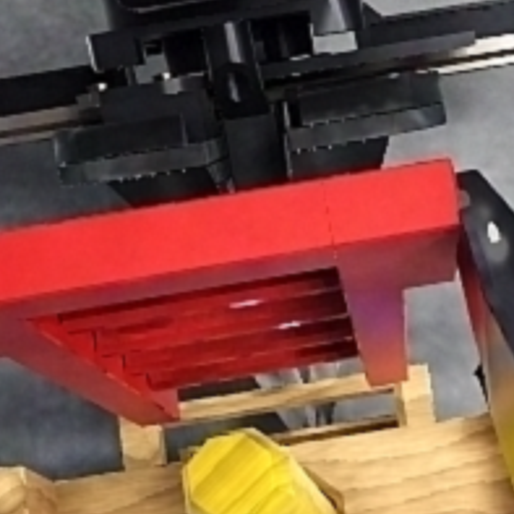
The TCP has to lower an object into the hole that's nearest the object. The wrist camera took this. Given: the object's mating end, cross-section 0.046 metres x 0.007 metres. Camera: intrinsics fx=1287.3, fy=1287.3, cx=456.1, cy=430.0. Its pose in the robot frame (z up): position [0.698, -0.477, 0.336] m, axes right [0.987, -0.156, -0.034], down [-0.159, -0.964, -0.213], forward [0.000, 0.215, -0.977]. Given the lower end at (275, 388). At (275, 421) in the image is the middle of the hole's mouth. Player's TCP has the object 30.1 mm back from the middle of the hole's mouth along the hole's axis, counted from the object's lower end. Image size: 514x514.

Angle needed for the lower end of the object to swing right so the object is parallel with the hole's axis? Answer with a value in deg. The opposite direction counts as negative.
4
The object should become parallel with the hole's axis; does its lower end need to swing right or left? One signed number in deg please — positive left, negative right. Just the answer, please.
-4
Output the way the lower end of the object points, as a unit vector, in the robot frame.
[-0.05, 0.12, -0.99]
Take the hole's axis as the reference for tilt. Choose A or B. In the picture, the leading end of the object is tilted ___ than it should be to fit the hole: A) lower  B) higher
B
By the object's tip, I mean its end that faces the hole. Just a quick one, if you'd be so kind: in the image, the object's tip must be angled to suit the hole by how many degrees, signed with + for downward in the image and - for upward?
+6°
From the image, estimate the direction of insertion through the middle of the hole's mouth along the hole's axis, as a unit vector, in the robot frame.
[0.00, 0.00, -1.00]
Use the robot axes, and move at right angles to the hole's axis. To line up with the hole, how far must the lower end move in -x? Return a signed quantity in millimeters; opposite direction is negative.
4.9
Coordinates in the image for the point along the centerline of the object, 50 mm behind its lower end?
(234, 336)
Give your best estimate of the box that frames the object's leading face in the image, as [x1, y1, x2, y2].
[147, 353, 401, 423]
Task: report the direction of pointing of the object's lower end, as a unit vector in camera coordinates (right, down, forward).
[-0.03, 0.11, 0.99]
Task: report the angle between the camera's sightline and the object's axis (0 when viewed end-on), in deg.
10°
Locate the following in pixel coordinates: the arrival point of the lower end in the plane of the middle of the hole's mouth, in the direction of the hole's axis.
(301, 425)
